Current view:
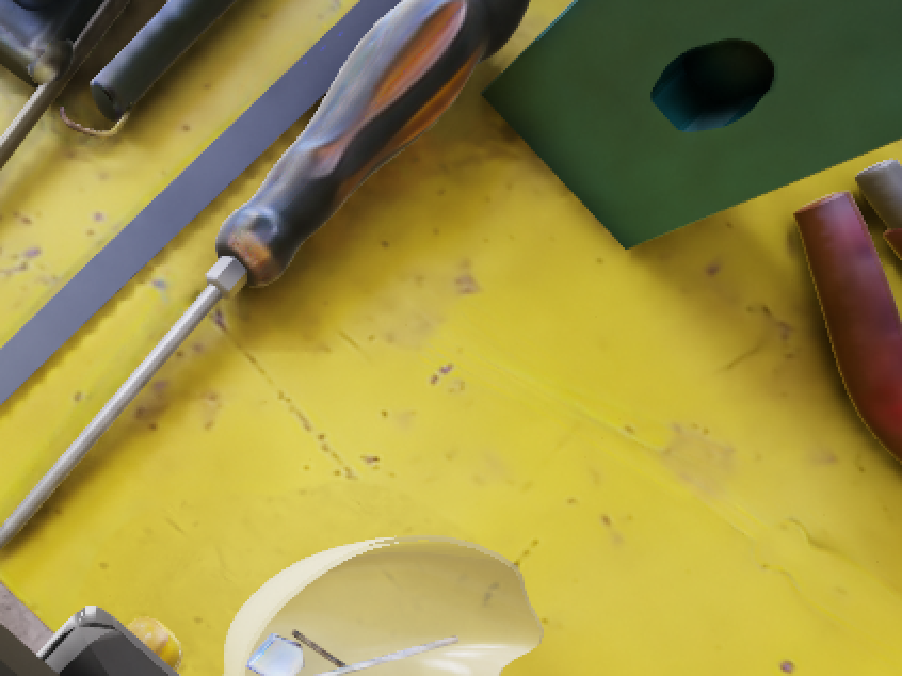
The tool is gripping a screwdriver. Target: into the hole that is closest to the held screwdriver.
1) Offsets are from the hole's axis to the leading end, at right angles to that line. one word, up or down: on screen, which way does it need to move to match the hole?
up
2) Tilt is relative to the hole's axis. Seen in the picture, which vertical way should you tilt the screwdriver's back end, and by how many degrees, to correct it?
Up, 4°
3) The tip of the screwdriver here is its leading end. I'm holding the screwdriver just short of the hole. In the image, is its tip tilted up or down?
Up
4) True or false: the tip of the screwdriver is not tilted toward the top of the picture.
False
